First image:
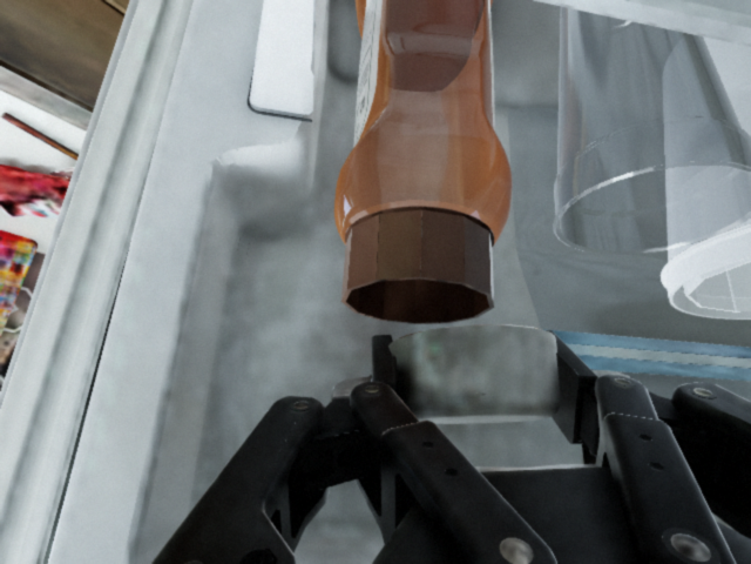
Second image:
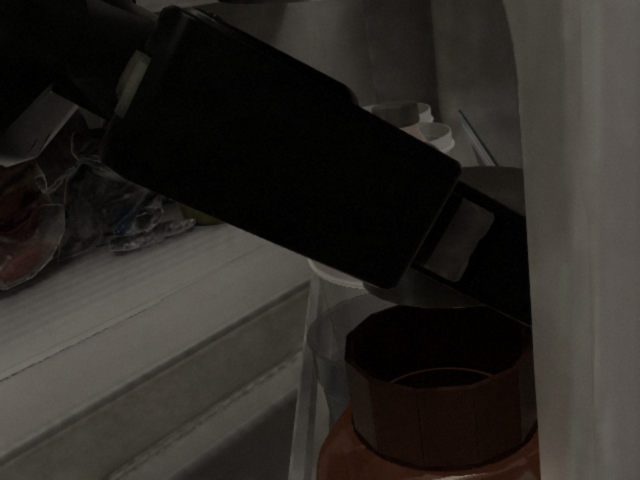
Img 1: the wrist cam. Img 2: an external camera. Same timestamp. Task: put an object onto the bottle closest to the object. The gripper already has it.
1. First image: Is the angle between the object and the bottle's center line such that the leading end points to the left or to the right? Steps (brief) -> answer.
Leading end at (469,344)
20 mm back along its center line: (474,406)
If it were straight, that would be at (470,406)
The difference has a component of 4.3 px to the right
At about 3.2 px/mm, that's 4.3 / 3.2 = 1.3 mm
Its tail end leans asin(1.3 / 20) = 4° that way, so its leading end points to the left
Answer: left
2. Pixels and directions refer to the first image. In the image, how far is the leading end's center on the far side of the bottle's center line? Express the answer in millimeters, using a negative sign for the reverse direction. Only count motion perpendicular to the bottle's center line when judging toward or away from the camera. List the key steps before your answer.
The first image: leading end at (469,344), bottle at (416,304)
The second image: leading end at (459,269), bottle at (436,338)
Let g be the gap along the axis, d the offset away from the first image's camera, and s the offset to the right in the first image
s ≈ 17.0 mm
In the first image it looks 12.7 mm out along the axis: 0.96 g + 0.29 d - 0.02 s = 12.7
In the second image it looks 7.9 mm across the axis (right is positive): 0.93 d - 0.38 s = 7.9
Solving: g = 8.9 mm, d = 15.4 mm
Answer: 15.4
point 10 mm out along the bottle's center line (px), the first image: (415,336)
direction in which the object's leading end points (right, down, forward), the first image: [-0.01, -0.94, 0.34]
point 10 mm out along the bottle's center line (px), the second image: (433,302)
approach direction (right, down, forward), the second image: [0.13, 0.93, 0.34]
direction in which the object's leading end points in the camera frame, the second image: [0.15, 0.95, 0.28]
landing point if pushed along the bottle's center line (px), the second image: (462,299)
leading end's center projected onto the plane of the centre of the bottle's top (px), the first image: (468,318)
